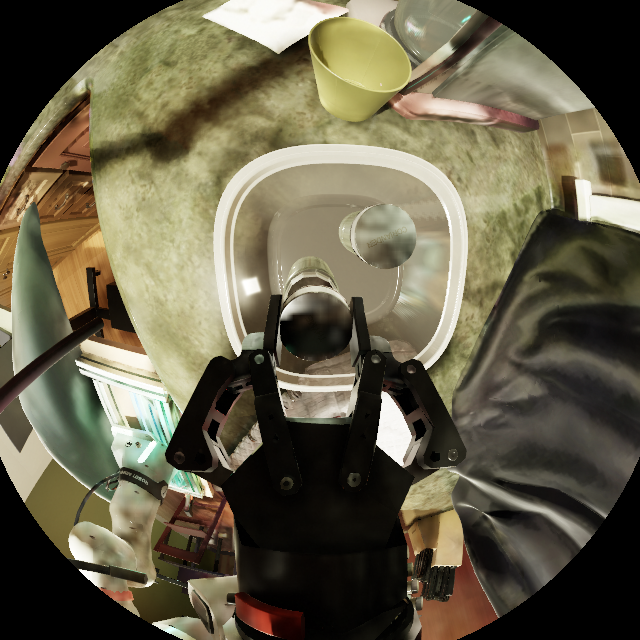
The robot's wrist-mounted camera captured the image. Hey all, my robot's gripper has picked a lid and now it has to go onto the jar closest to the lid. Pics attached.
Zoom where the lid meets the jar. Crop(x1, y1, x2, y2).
crop(230, 250, 360, 380)
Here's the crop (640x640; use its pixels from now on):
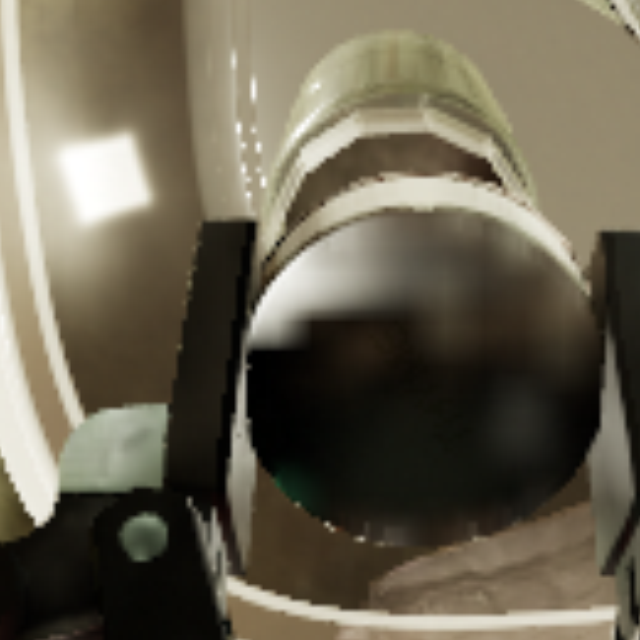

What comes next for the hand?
Shift the lid 1 mm to the left and 7 mm nearer to the camera. Then slide it straight on.

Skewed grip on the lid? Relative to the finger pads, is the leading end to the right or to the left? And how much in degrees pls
1° right
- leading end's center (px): (420, 344)
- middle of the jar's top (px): (403, 254)
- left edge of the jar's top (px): (266, 266)
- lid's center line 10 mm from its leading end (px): (422, 374)
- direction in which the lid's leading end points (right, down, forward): [-0.04, -0.35, 0.93]
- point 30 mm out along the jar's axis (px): (408, 335)
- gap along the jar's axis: 17 mm
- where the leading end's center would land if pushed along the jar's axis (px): (416, 298)
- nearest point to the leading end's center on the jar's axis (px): (405, 296)
